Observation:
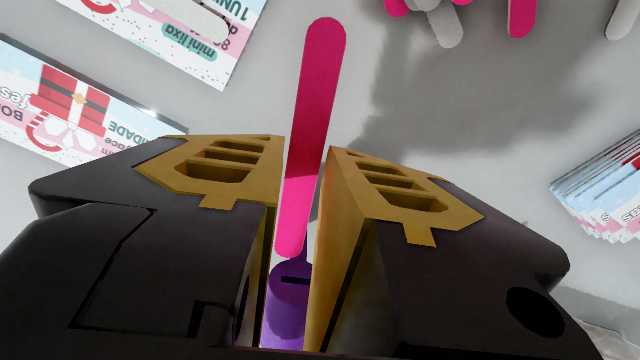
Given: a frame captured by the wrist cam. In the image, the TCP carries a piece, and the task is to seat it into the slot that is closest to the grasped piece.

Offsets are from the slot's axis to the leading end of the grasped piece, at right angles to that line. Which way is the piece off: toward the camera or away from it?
Away from the camera, 4 mm.
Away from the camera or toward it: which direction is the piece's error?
Away from the camera.
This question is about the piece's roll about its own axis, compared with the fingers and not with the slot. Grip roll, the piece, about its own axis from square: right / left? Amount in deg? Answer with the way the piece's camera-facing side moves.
Left, 0.4 degrees
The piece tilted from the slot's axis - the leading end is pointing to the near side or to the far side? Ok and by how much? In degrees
Near side, 1.7 degrees
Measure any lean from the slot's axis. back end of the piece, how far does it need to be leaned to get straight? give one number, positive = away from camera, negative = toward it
-1.7°
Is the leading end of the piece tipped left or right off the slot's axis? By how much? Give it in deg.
Right, 0.5 degrees
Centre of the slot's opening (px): (296, 280)
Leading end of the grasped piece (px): (286, 256)
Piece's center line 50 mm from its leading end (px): (308, 134)
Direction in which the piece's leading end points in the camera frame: [-0.18, 0.82, 0.54]
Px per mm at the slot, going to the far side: 2.2
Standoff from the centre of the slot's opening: 7 mm
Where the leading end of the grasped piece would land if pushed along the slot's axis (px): (284, 269)
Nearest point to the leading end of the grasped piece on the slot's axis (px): (299, 268)
